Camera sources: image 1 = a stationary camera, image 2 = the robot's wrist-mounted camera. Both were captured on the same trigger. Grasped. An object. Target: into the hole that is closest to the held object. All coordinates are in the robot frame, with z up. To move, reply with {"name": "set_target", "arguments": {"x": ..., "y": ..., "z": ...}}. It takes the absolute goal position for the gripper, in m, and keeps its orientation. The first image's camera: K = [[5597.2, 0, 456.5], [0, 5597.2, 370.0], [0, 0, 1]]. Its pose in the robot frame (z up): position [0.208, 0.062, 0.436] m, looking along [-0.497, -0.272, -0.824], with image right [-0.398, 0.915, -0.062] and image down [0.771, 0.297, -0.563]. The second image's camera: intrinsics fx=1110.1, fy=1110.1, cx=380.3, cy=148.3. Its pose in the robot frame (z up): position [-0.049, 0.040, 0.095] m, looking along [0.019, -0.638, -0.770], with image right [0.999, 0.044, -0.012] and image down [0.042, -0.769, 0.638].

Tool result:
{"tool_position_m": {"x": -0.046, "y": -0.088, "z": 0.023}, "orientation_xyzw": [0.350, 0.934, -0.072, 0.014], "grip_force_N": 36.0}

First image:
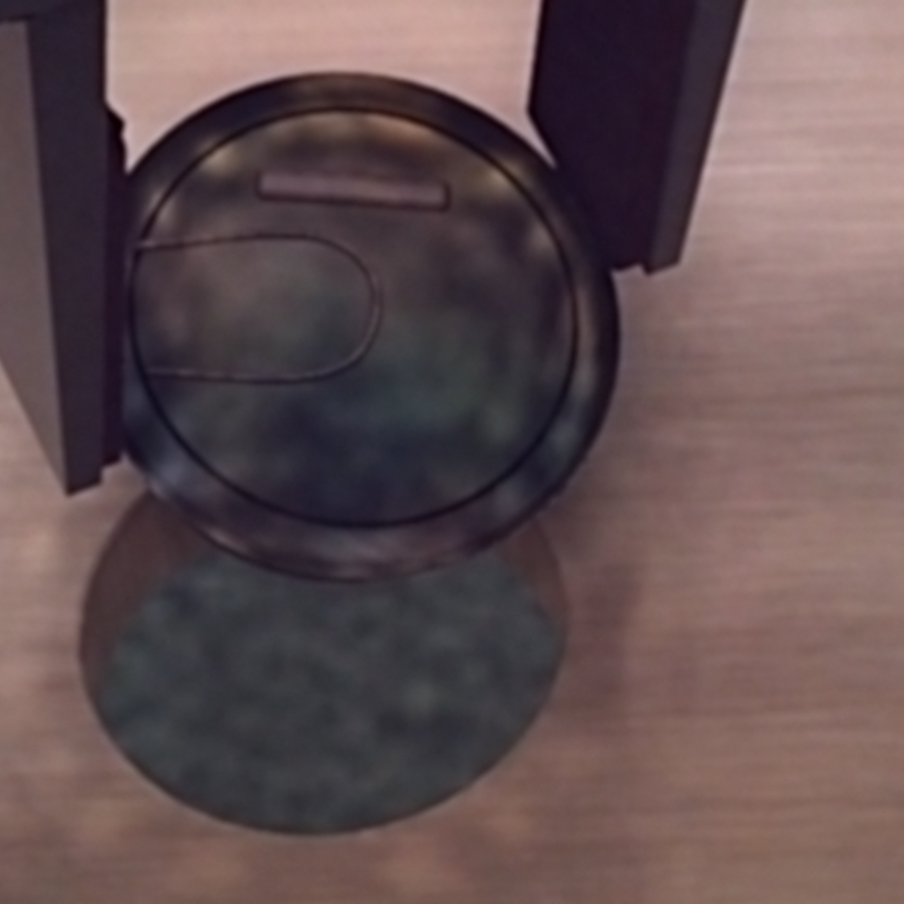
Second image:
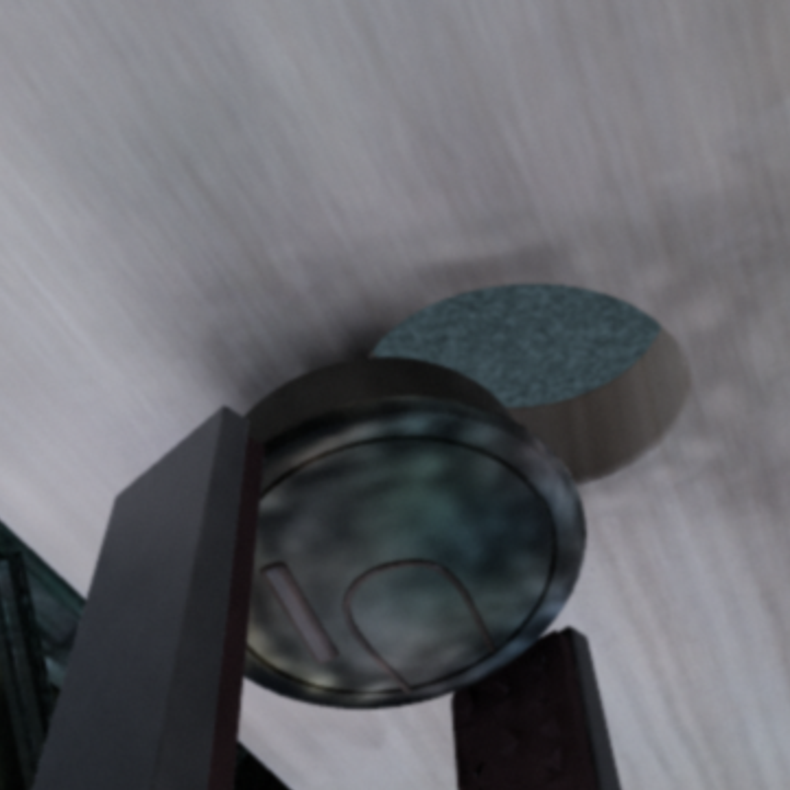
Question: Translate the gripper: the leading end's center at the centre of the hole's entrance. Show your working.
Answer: Now at {"x": -0.046, "y": -0.088, "z": 0.023}
Move by {"x": 0.020, "y": 0.007, "z": -0.010}
x: -0.046 + 0.020 = -0.026
y: -0.088 + 0.007 = -0.081
z: 0.023 - 0.010 = 0.013
Final answer: {"name": "set_target", "arguments": {"x": -0.026, "y": -0.081, "z": 0.013}}
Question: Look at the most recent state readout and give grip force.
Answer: 36.0 N
